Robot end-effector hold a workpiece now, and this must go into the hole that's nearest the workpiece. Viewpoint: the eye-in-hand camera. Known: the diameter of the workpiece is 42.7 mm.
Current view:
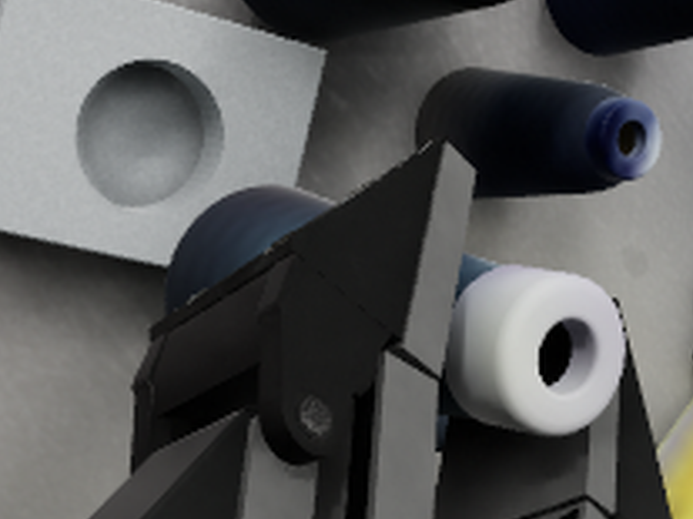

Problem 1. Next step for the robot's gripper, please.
Swing the workpiece's back end 2.9 deg left and 4.2 deg toward the bottom of the picture, pivoting on its leading end. Move the workpiece 3.2 mm right and 28.3 mm toward the top of the picture. Then slide it straight in.
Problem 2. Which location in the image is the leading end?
[266, 295]
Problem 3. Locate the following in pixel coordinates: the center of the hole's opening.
[150, 136]
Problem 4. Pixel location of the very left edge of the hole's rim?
[75, 137]
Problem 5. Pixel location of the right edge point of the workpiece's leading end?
[362, 287]
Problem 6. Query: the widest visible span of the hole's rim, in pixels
155 px
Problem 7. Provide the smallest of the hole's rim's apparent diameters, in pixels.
148 px
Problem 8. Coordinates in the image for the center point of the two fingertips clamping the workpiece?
[466, 273]
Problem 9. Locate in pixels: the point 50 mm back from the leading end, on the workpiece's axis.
[396, 323]
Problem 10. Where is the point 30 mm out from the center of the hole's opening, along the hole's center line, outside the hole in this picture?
[179, 139]
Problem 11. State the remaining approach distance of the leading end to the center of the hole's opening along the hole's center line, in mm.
Hard to tell when looking along the axis: roughly 88 to 119 mm. A side view would help.
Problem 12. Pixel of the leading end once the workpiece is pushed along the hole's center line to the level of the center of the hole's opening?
[141, 235]
